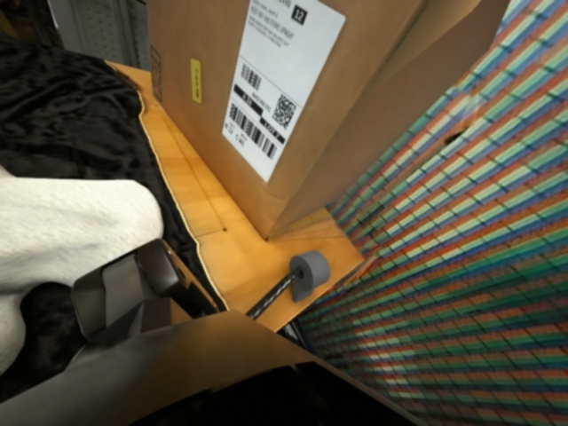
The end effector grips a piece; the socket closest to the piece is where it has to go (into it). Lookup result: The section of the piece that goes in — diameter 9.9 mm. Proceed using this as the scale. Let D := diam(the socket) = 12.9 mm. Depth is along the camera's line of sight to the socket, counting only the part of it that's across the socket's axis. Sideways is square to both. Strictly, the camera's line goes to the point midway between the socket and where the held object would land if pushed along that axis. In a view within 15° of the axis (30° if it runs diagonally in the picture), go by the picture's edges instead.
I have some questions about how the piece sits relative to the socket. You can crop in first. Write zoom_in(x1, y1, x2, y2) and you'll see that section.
zoom_in(260, 220, 360, 320)
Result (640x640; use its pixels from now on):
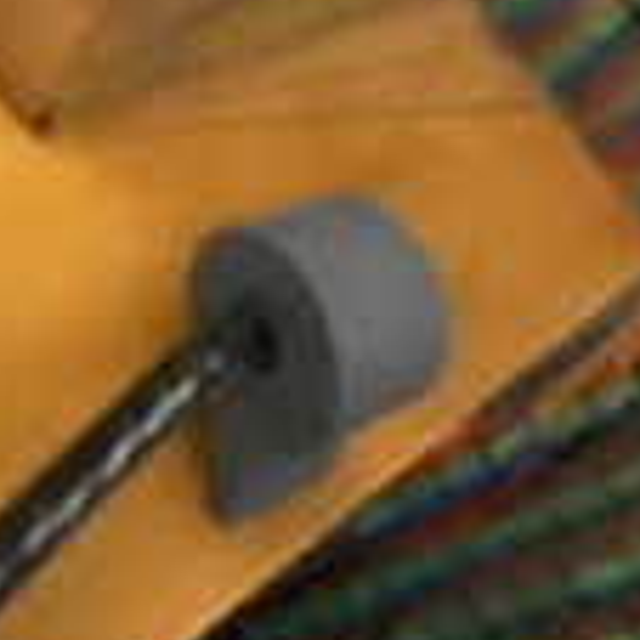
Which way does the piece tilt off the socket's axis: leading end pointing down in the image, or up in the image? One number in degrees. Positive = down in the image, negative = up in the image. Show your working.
Leading end at [255, 304]
50 mm back along its center line: [73, 484]
If it were straight, that would be at [18, 395]
The difference has a component of 103.4 px down in the image
At about 6.95 px/mm, that's 103.4 / 6.95 = 14.9 mm
Its rear end leans asin(14.9 / 50) = 17° that way, so its leading end points up in the image
So: -17
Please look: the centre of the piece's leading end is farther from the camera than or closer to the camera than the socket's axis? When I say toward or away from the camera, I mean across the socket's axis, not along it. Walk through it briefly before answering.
Leading end at [255, 304], socket at [255, 341]
Gap along the axis ≈ 1.6 mm
Pushed straight in, it lands at [261, 302]
Its miss has a component of 19.9 px closer to the camera
Scale that way ≈ 3.33 px/mm
Offset = 19.9 / 3.33 = 6.0 mm
So: Closer
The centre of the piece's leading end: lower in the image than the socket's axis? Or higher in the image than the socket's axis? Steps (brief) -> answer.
Leading end at [255, 304], socket at [255, 341]
Gap along the axis ≈ 1.6 mm
Pushed straight in, it lands at [261, 302]
Its miss has a component of 34.3 px up in the image
Scale that way ≈ 5.73 px/mm
Offset = 34.3 / 5.73 = 6.0 mm
So: Higher
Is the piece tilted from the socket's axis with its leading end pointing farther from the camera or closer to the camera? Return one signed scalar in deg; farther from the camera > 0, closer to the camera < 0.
5
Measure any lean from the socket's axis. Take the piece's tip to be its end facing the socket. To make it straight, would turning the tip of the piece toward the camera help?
Yes
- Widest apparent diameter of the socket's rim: 75 px
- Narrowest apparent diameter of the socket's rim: 43 px
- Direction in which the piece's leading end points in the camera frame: [0.61, -0.32, 0.72]
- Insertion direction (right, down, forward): [0.79, -0.10, 0.60]
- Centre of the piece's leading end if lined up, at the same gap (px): [249, 344]
